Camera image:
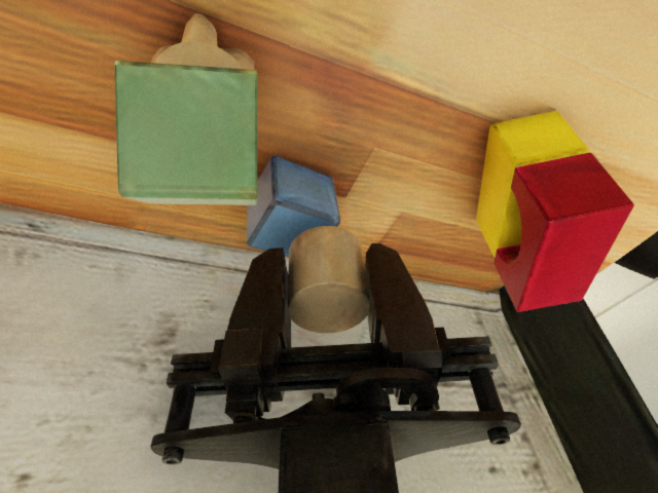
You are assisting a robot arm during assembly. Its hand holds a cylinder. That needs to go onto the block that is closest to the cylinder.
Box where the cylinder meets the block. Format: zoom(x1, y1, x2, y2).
zoom(240, 50, 510, 320)
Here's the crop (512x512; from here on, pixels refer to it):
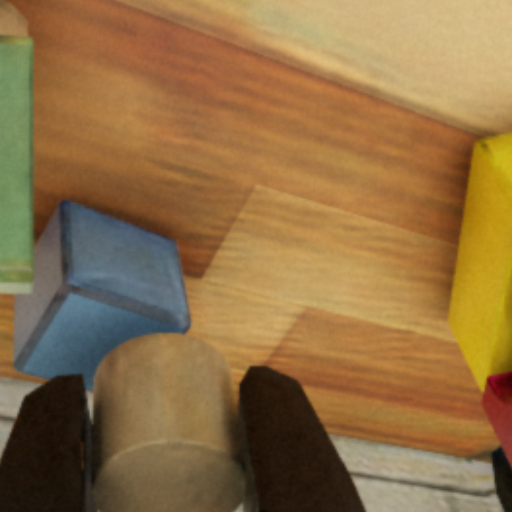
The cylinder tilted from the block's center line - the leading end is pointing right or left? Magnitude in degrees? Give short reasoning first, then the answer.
Leading end at [163, 382]
20 mm back along its center line: [167, 456]
If it were straight, that would be at [174, 460]
The difference has a component of 6.8 px left
At about 5.15 px/mm, that's 6.8 / 5.15 = 1.3 mm
Its tail end leans asin(1.3 / 20) = 4° that way, so its leading end points right
Final answer: 4° right
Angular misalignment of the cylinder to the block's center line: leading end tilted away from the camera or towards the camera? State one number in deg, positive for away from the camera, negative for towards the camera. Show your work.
If it were straight, the cylinder would be seen about 50° from end-on
It's seen about 45° from end-on
Its tail end leans 50 - 45 = 5° towards the camera, so its leading end points away from the camera
Final answer: 5
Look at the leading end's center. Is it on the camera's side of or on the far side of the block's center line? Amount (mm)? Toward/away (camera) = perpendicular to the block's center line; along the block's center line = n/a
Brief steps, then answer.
Leading end at [163, 382], block at [102, 349]
Gap along the axis ≈ 9.9 mm
Pushed straight on, it lands at [158, 348]
Its miss has a component of 5.2 px away from the camera
Scale that way ≈ 3.1 px/mm
Offset = 5.2 / 3.1 = 1.7 mm
Final answer: 1.7 mm to the far side
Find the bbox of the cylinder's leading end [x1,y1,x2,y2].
[93, 330, 232, 428]
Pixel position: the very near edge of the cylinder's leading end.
[159, 330]
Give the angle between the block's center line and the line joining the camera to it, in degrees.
47
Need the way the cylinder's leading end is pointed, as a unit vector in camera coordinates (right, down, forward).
[-0.05, -0.70, 0.71]
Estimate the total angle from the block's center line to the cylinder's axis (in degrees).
6
